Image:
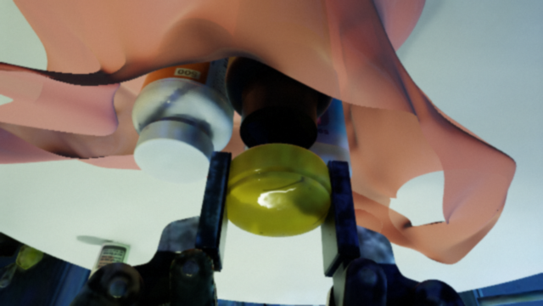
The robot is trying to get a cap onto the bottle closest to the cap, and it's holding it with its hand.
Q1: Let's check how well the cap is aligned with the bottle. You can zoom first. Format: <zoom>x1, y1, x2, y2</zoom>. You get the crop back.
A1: <zoom>200, 70, 390, 260</zoom>
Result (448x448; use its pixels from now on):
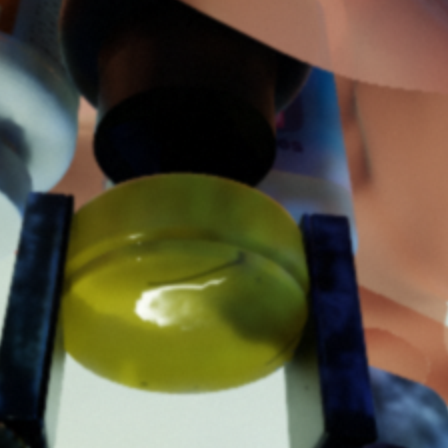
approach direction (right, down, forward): [0.04, -0.79, 0.61]
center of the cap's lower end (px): (182, 257)
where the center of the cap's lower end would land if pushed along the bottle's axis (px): (184, 177)
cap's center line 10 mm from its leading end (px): (181, 308)
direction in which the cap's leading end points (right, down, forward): [0.02, -0.73, 0.68]
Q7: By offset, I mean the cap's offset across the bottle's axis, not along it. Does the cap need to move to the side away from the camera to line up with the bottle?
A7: No
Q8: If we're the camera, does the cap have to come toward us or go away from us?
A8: toward us
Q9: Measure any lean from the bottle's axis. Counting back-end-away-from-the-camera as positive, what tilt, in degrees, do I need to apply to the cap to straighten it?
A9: 5 degrees
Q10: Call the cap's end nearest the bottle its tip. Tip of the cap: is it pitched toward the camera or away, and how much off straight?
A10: Away, 5°
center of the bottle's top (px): (184, 151)
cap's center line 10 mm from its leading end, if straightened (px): (180, 311)
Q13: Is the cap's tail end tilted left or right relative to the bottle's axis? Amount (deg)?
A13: 1° right
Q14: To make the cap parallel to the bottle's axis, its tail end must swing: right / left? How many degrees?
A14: 1° left
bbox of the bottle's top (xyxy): [93, 85, 276, 207]
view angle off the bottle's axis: 49°
